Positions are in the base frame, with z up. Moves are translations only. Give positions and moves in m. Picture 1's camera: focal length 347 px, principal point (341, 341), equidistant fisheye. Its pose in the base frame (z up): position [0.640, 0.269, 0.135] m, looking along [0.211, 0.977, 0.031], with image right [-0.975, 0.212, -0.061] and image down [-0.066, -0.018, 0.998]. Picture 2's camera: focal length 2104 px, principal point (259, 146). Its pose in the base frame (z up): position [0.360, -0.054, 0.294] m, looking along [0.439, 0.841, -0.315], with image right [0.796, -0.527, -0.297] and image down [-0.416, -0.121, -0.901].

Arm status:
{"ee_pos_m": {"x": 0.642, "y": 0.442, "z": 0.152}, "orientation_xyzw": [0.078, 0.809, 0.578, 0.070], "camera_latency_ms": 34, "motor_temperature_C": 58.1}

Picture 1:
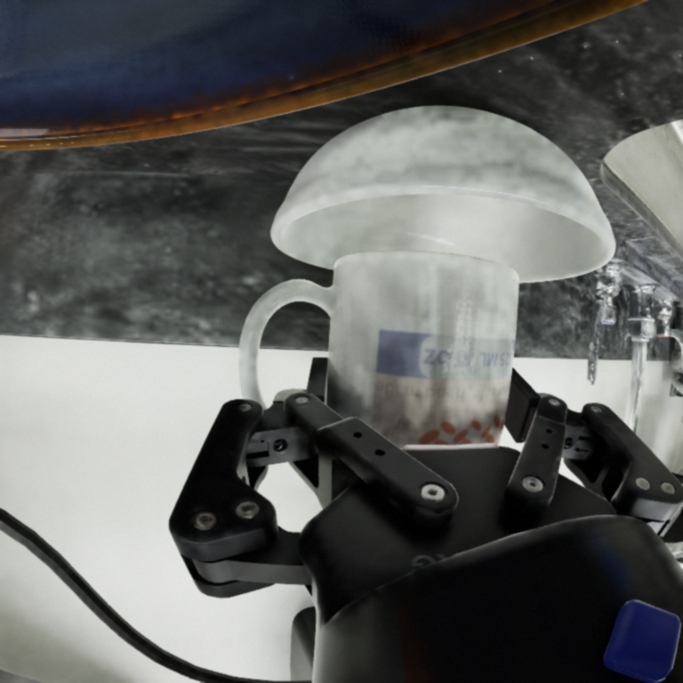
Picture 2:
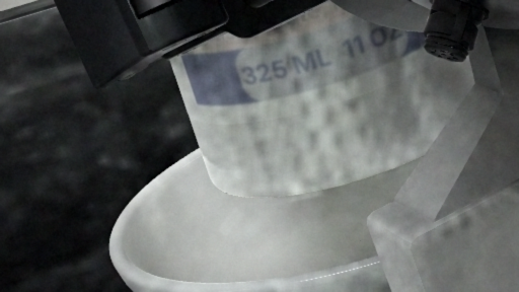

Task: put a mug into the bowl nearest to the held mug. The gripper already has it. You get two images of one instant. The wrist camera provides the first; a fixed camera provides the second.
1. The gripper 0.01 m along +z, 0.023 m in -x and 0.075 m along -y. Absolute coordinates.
{"x": 0.619, "y": 0.367, "z": 0.162}
